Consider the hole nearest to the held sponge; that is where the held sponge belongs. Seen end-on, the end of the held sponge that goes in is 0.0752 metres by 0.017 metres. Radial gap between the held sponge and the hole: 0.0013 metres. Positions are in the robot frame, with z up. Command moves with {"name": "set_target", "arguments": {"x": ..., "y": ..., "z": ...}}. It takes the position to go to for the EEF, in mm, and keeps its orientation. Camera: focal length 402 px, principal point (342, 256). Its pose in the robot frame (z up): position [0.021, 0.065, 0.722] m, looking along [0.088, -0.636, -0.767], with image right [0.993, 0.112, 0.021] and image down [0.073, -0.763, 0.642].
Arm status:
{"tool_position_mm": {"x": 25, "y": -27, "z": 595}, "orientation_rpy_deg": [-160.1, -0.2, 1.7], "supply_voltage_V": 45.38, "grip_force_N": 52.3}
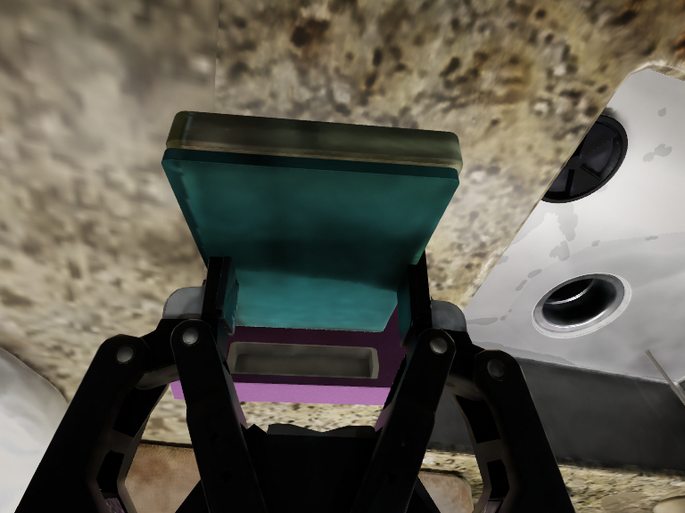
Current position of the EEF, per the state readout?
{"x": 25, "y": -27, "z": 595}
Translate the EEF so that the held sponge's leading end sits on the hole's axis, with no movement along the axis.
{"name": "set_target", "arguments": {"x": 24, "y": -27, "z": 595}}
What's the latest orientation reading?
[-160.1, -0.2, 1.7]
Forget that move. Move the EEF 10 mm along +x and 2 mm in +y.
{"name": "set_target", "arguments": {"x": 35, "y": -25, "z": 595}}
